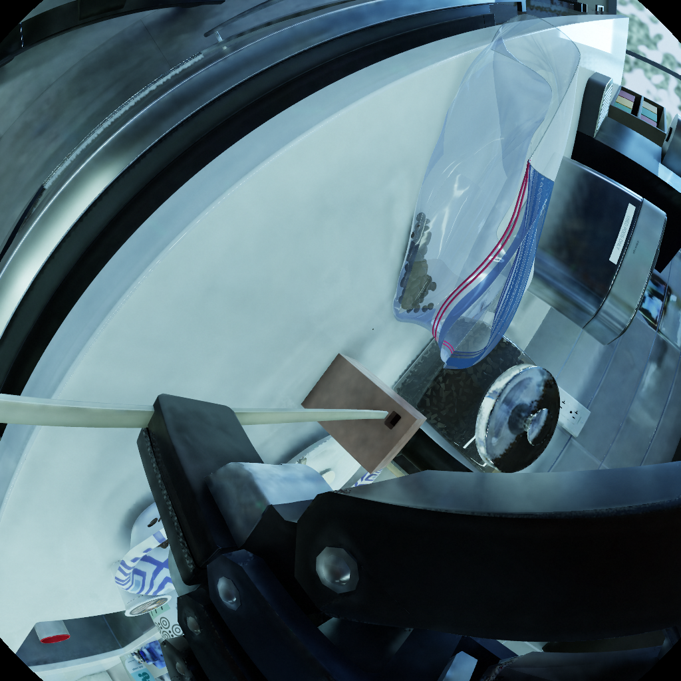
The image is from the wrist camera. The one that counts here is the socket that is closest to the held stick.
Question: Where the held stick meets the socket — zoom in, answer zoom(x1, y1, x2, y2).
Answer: zoom(320, 380, 420, 480)
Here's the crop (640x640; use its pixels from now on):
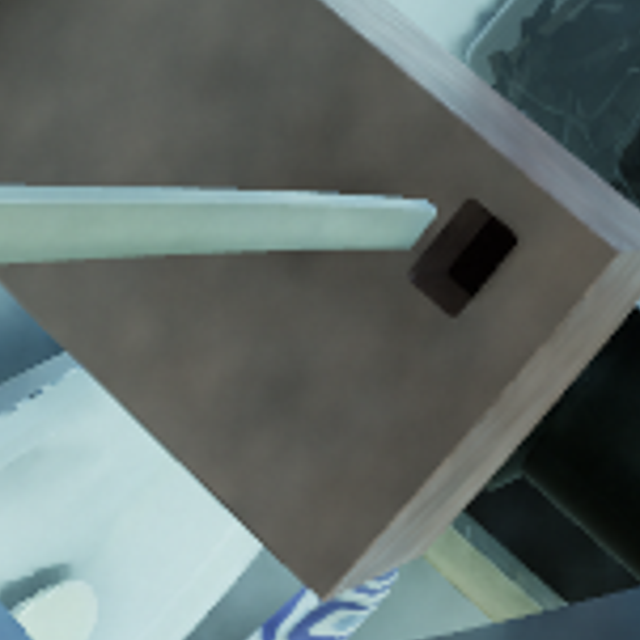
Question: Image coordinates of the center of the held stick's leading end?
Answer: [417, 224]
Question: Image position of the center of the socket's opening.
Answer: [462, 257]
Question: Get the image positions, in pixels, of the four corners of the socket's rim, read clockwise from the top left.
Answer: [470, 194], [521, 238], [454, 320], [404, 276]
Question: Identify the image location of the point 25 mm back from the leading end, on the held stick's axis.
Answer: [338, 232]
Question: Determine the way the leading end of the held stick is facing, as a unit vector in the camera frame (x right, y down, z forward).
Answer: [0.44, 0.19, 0.88]
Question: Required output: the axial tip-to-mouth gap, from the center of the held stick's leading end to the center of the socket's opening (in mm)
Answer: 4.1 mm
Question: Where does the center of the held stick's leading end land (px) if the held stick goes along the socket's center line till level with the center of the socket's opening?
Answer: [429, 224]
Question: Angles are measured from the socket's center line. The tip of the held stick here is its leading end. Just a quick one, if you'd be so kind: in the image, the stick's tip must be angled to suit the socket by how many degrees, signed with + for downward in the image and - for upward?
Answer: +2°
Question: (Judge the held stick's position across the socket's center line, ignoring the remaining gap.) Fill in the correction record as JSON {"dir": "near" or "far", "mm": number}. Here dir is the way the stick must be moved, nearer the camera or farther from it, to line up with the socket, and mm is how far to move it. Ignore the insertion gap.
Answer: {"dir": "near", "mm": 3.6}
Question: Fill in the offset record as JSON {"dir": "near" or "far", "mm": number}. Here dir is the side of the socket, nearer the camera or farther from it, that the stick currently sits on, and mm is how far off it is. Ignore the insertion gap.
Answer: {"dir": "far", "mm": 3.6}
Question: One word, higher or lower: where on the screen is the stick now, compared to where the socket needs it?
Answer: higher
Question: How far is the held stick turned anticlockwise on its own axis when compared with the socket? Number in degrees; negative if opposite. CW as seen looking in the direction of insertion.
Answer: 2
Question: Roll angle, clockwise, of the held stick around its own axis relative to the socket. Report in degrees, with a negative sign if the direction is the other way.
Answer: -2
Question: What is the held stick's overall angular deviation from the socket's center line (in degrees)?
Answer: 2°
